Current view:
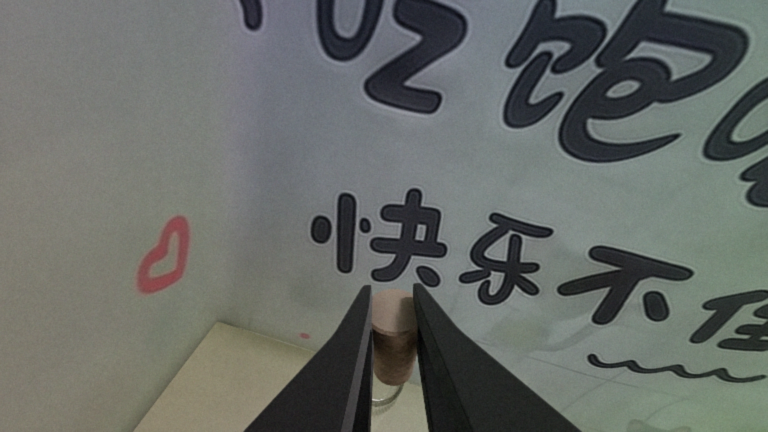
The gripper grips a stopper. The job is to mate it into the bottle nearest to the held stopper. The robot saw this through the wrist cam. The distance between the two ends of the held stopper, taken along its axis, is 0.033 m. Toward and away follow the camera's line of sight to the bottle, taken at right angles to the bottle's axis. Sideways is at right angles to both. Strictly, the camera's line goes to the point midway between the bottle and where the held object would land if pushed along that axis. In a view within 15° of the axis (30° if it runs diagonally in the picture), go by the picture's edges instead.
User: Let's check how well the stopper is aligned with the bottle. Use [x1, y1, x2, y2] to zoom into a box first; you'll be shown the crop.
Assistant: [290, 270, 450, 430]
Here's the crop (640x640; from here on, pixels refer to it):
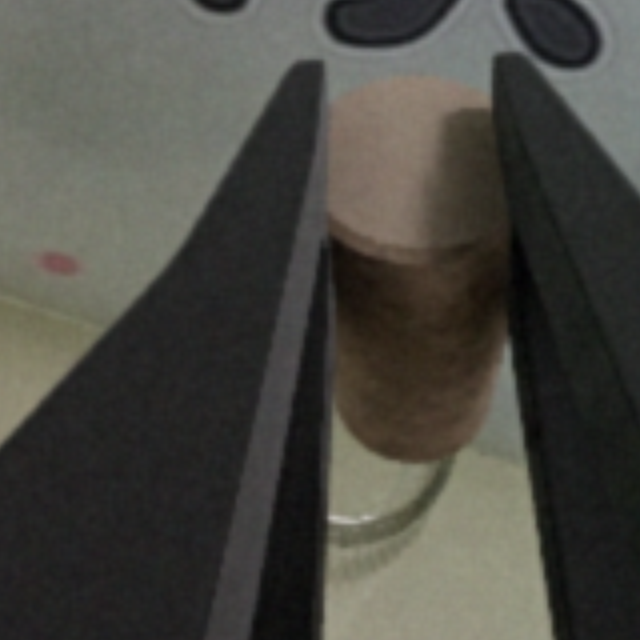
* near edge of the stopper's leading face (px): (373, 459)

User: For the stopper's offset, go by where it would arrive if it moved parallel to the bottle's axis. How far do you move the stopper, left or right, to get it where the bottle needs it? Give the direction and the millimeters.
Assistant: 6.4 mm left

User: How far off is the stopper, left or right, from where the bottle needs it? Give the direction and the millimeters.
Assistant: 6.4 mm right

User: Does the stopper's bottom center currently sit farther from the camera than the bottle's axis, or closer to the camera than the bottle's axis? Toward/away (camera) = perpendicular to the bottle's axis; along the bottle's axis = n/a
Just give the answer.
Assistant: farther

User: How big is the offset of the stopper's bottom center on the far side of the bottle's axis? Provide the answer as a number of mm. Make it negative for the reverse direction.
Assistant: 3.7
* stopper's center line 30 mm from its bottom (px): (418, 181)
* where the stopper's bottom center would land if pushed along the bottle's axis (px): (405, 401)
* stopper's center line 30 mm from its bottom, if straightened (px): (513, 231)
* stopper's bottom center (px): (412, 390)
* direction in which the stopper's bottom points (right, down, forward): [0.00, 0.89, 0.46]
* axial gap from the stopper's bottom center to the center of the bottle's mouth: 2.5 mm

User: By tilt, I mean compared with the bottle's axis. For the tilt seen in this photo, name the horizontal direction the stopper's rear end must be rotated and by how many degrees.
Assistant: Right, 18°

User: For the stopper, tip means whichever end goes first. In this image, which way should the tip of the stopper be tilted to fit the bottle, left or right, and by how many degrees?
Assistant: Left, 18 degrees
